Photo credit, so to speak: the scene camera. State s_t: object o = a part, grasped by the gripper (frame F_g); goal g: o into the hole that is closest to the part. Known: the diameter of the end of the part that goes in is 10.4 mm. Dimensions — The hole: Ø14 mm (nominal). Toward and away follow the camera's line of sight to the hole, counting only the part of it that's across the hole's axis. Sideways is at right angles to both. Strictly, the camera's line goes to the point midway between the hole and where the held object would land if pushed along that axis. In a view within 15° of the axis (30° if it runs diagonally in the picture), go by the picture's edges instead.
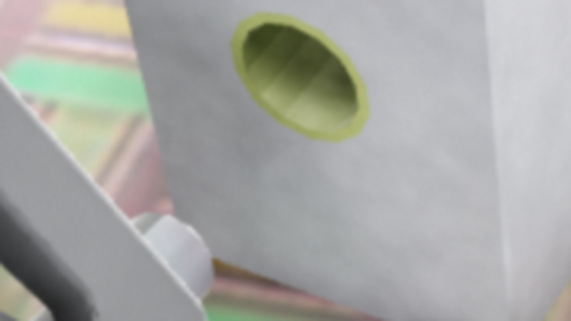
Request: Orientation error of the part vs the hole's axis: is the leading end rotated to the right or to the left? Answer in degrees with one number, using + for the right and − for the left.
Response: 4
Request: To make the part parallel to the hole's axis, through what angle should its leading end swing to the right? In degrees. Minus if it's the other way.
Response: -4
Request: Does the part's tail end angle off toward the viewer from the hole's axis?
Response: Yes
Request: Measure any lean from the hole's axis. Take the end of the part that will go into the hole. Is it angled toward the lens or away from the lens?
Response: Away from the lens
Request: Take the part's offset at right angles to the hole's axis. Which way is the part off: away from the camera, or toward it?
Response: away
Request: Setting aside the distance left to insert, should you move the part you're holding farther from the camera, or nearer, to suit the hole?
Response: Nearer
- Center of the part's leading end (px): (177, 248)
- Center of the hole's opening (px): (299, 78)
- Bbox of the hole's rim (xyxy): [241, 23, 358, 131]
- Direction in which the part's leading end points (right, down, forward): [0.51, -0.63, 0.59]
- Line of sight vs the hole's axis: 53 deg
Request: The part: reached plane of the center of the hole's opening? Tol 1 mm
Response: No
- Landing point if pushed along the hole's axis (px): (287, 115)
